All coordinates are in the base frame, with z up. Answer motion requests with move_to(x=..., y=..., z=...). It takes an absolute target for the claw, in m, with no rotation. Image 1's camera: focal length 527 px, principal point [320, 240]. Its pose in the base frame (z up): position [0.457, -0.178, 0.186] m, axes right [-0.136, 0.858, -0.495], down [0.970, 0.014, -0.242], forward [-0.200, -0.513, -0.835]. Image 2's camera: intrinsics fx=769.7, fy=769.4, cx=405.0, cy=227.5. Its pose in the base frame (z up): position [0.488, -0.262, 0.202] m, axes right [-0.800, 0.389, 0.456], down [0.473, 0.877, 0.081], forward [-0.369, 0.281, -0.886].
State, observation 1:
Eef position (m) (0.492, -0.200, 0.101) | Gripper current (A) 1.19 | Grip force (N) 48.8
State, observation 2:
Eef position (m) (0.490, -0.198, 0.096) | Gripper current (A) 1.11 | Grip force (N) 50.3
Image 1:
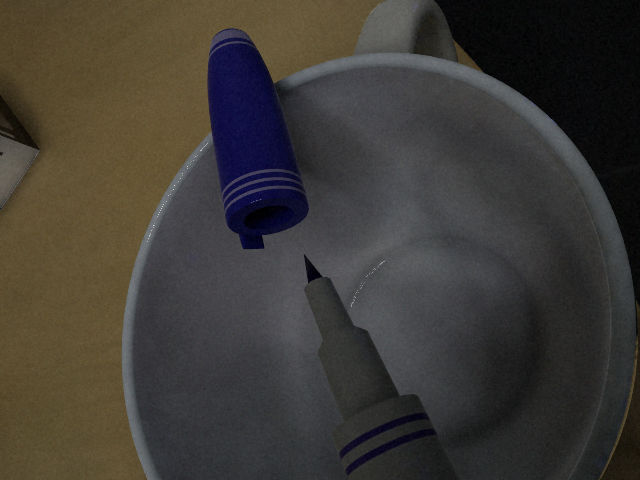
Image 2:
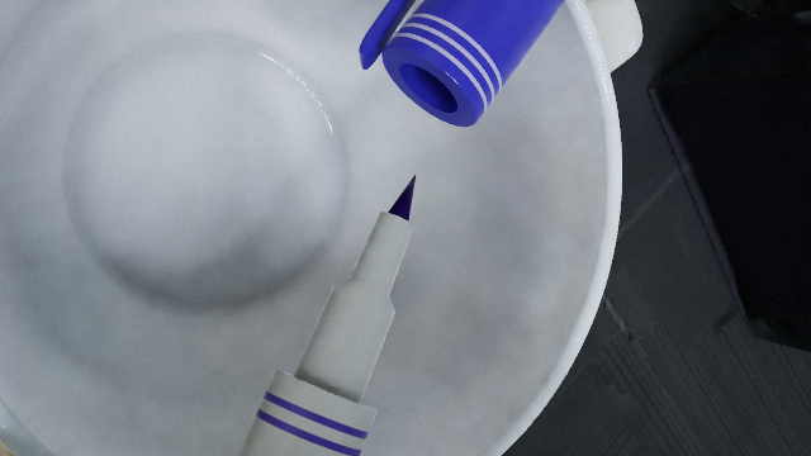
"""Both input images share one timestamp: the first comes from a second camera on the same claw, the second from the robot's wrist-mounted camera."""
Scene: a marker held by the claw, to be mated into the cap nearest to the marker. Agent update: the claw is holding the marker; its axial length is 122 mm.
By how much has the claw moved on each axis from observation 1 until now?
(-0.002, 0.002, -0.005)
